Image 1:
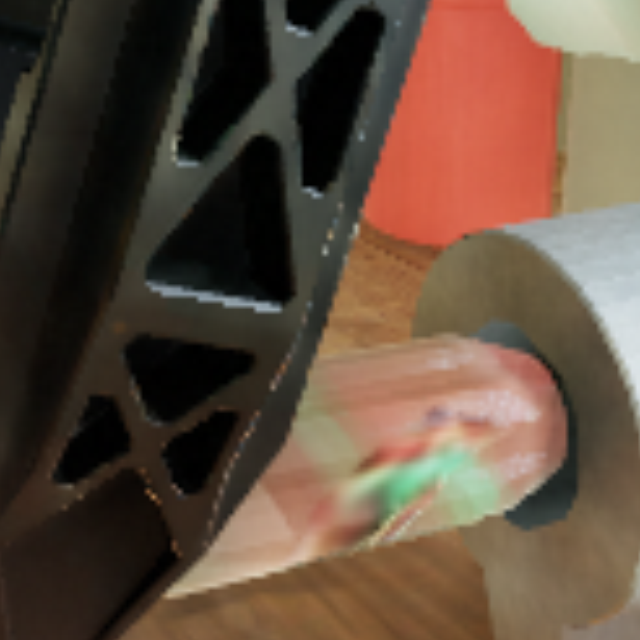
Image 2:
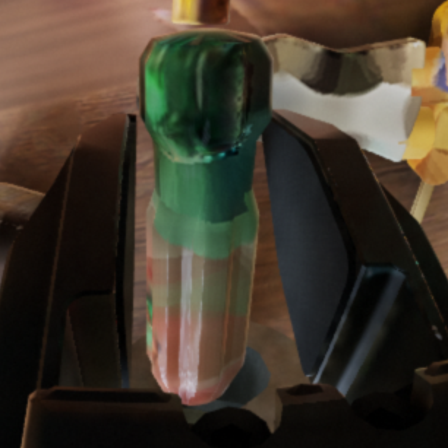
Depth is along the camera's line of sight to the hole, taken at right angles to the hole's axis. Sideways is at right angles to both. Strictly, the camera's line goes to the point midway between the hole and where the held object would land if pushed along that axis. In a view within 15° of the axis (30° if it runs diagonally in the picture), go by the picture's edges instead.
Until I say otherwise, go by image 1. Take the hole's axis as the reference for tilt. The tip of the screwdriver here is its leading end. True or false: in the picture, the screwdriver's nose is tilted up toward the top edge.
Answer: False

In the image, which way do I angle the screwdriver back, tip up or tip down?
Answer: Tip up

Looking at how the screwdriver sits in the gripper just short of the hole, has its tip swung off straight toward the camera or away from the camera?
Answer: Its tip has swung 2° toward the camera.

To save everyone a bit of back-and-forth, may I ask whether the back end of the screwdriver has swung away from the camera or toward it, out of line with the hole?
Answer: Away

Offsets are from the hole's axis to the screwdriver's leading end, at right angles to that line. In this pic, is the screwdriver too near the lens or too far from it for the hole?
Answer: Too near
